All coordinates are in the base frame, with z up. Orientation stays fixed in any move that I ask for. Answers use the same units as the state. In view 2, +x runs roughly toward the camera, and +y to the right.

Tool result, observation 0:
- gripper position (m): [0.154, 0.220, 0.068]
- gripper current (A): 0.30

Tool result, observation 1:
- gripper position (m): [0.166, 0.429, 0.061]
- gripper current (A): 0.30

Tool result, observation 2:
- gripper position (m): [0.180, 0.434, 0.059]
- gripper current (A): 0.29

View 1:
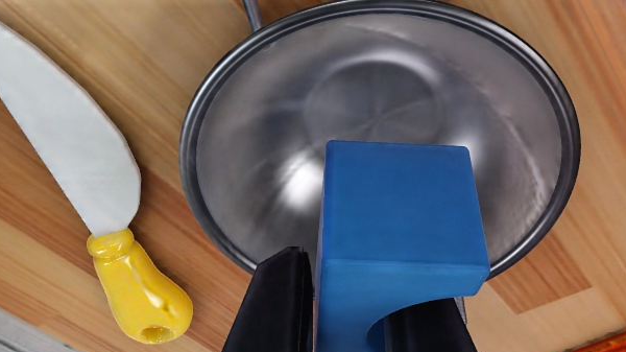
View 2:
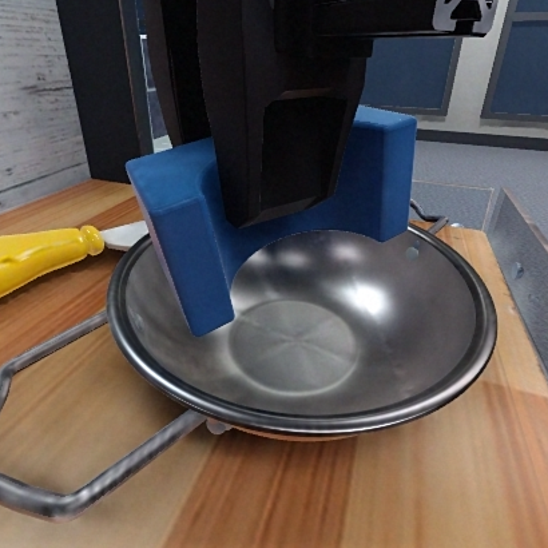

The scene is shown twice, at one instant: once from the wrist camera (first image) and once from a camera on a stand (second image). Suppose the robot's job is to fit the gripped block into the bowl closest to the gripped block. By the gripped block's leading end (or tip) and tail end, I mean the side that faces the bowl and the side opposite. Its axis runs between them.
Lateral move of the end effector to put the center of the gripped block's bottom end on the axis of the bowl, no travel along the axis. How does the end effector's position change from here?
[-0.004, 0.004, 0.000]
